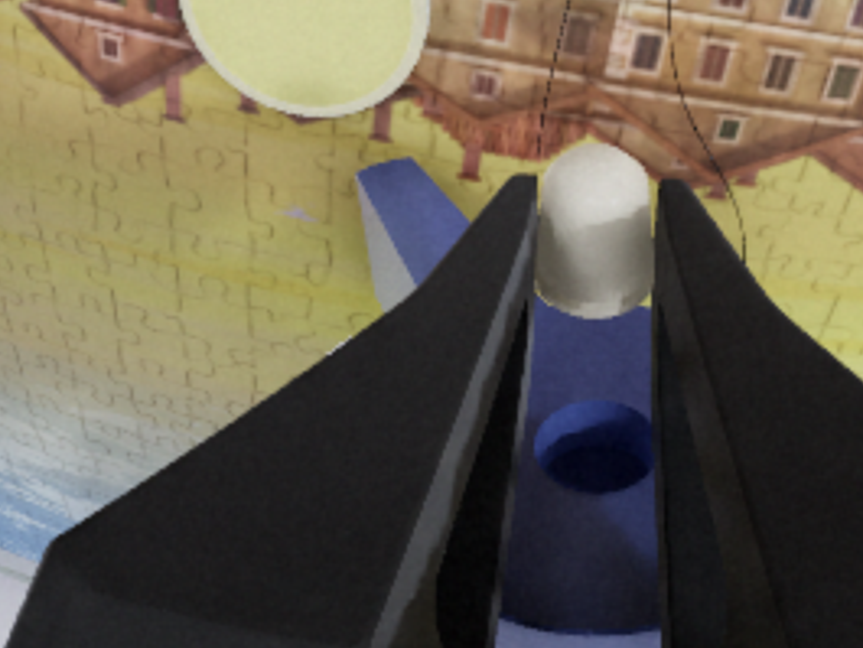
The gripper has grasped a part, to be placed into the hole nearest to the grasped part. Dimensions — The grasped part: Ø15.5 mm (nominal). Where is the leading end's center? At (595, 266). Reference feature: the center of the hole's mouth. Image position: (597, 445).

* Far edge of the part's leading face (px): (595, 217)
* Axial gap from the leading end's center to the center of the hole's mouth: 29 mm
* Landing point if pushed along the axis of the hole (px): (594, 418)
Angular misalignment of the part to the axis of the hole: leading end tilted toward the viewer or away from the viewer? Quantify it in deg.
12° away
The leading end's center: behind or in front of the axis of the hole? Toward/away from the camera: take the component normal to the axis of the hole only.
Behind
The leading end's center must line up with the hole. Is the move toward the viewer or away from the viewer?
Toward
